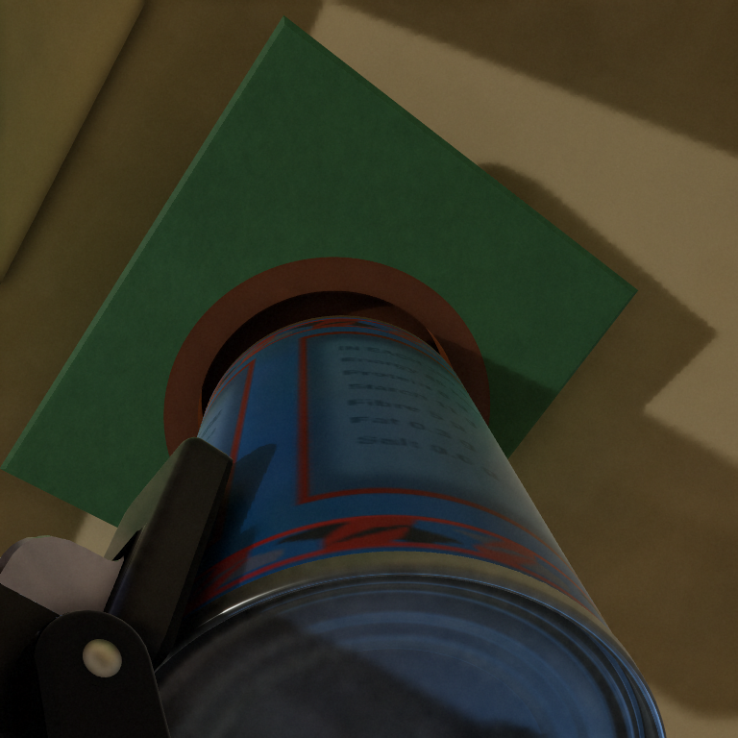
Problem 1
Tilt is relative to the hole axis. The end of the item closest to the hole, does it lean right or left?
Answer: It leans right.
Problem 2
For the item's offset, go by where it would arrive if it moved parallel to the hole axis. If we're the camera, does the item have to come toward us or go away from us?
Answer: toward us
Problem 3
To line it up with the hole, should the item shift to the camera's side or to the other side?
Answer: the camera's side
